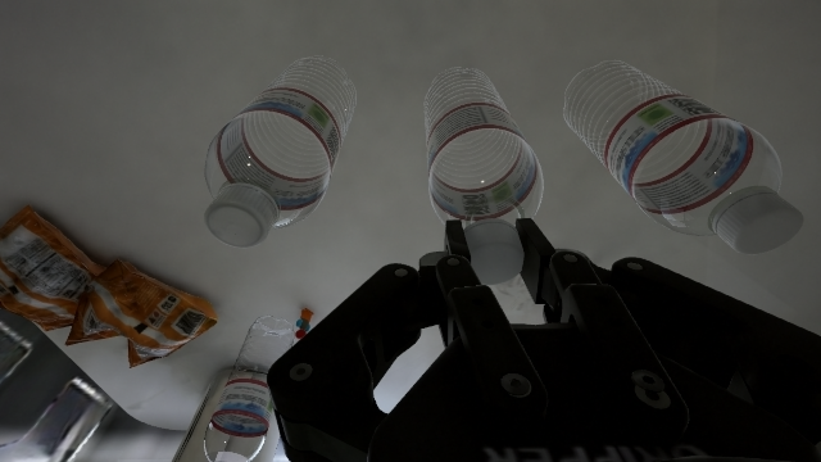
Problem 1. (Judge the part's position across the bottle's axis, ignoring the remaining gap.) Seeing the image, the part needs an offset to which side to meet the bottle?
The right

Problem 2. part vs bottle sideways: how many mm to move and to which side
6.0 mm, right

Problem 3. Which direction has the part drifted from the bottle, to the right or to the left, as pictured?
It has drifted to the left.

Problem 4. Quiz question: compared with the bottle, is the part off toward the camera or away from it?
Toward it

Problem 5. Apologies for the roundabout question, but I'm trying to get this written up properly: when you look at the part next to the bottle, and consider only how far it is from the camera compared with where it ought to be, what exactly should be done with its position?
Move it farther from the camera

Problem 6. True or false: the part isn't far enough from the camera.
True
